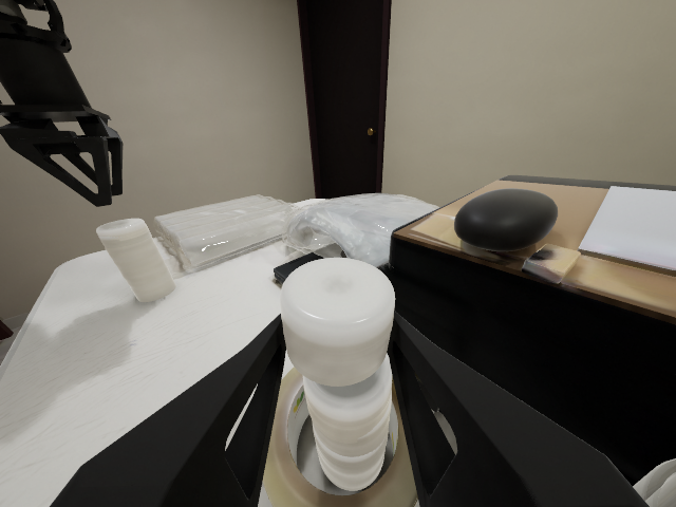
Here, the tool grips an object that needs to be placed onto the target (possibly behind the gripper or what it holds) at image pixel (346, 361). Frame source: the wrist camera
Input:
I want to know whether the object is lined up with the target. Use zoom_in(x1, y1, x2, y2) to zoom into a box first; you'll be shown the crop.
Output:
zoom_in(260, 240, 480, 460)
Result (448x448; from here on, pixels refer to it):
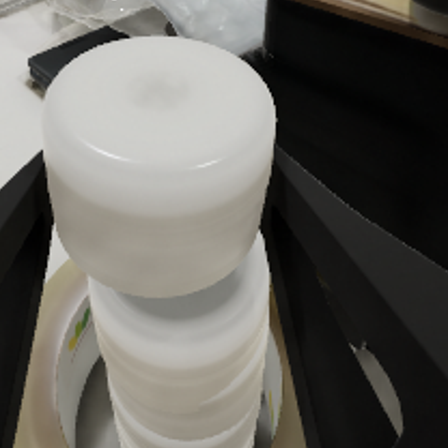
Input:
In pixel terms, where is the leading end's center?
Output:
(157, 193)
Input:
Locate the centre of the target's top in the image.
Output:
(177, 246)
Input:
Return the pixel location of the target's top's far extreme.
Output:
(172, 178)
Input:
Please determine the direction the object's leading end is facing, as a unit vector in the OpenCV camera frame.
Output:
[-0.01, 0.87, 0.49]
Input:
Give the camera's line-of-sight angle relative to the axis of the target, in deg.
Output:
35
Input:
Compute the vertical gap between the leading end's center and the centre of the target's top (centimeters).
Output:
2.23
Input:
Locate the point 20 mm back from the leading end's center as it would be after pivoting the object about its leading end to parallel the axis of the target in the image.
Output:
(153, 135)
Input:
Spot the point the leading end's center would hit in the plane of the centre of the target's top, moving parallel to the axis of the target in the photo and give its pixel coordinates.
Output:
(161, 247)
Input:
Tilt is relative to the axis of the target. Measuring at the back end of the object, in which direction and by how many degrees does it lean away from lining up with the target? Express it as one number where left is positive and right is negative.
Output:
-3°
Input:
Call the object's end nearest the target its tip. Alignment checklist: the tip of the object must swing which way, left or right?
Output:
right
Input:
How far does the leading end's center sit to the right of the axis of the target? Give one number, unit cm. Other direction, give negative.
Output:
-0.47
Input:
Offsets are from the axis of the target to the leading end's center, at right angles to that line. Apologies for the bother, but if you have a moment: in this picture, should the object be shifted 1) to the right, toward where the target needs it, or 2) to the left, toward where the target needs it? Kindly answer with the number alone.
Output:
1
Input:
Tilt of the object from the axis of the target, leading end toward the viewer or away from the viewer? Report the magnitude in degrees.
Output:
1° away
